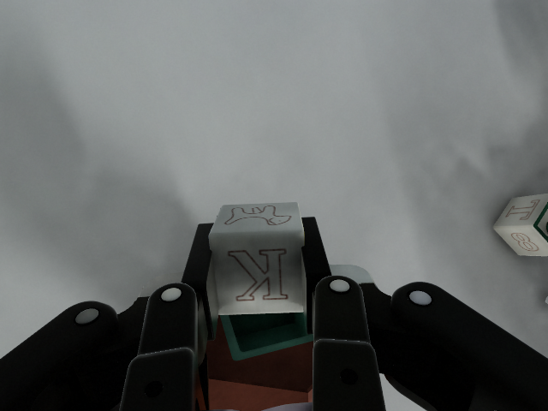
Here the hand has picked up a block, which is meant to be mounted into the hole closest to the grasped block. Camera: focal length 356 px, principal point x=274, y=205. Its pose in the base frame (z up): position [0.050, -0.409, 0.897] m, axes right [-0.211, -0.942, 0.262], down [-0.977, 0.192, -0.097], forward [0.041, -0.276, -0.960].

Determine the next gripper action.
Turn the block 18° anticlockwise, as seen from its rear end. Move the block 2 mm to the right and 3 mm away from the viewer. Then guide it straight in.
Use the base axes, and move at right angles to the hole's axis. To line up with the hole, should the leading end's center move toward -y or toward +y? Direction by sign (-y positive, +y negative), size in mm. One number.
+3
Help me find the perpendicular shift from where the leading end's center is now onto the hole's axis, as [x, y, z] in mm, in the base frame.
[0.6, -3.0, -1.8]
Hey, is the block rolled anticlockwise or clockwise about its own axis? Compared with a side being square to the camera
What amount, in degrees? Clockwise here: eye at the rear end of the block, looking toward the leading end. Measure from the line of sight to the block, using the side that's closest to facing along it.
clockwise, 4°
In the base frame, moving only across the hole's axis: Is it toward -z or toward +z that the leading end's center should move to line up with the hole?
-z
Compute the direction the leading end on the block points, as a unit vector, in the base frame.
[-0.92, 0.05, -0.38]
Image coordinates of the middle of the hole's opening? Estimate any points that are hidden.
x=270, y=316
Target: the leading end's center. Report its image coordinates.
x=262, y=290
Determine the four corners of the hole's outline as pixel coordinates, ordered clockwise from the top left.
x=224, y=303, x=293, y=289, x=322, y=331, x=240, y=352
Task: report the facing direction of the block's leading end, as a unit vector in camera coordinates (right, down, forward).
[0.04, 0.95, 0.32]
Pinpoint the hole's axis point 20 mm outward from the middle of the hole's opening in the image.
x=267, y=272
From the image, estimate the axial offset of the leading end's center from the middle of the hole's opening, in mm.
14 mm
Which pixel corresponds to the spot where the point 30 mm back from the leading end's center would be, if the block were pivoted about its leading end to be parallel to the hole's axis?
x=257, y=216
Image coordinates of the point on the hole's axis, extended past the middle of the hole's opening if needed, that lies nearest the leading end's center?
x=268, y=286
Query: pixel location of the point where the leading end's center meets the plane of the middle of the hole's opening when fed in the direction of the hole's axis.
x=264, y=321
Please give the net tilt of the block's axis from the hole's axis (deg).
1°
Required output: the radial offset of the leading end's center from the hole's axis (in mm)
4 mm
